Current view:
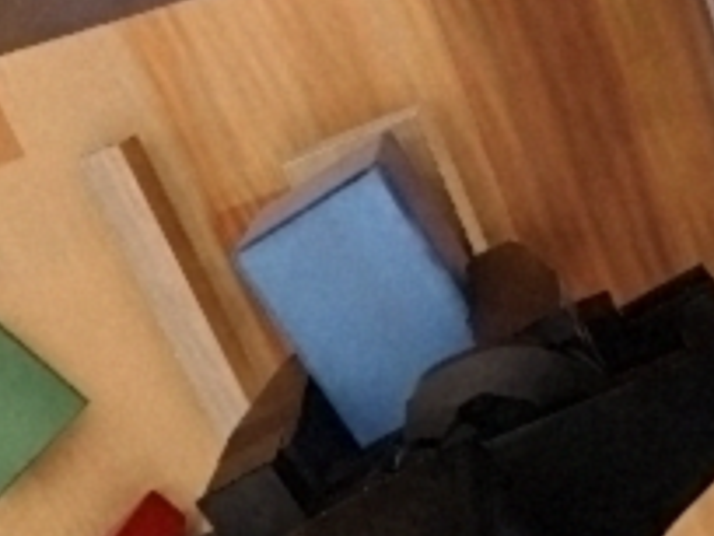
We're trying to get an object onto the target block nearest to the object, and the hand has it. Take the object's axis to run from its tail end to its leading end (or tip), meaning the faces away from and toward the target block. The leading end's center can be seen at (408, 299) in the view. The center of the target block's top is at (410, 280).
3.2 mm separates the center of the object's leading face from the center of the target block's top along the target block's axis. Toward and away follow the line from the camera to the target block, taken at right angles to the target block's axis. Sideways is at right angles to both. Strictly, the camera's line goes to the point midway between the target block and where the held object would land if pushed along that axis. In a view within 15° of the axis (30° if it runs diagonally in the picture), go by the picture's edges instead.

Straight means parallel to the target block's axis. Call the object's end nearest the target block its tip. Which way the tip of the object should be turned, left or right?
It should be turned to the right.

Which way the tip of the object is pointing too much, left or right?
It points too much to the left.

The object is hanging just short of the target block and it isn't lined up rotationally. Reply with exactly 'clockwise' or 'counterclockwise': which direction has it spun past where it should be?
counterclockwise

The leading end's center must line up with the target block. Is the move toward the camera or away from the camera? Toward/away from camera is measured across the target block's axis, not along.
toward

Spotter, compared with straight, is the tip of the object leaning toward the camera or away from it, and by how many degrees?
Away from the camera, 5°

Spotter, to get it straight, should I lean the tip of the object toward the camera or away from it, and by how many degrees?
Toward the camera, 5°
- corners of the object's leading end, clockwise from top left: (257, 208), (390, 126), (550, 386), (423, 455)
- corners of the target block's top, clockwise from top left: (278, 165), (416, 109), (534, 389), (404, 432)
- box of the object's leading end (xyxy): [257, 126, 550, 455]
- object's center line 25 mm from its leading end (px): (397, 343)
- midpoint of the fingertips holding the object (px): (430, 346)
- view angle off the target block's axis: 21°
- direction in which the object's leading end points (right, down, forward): [0.01, -0.30, 0.95]
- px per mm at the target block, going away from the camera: 4.8
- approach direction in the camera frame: [0.09, -0.35, 0.93]
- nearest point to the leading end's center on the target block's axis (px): (407, 285)
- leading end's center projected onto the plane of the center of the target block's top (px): (410, 294)
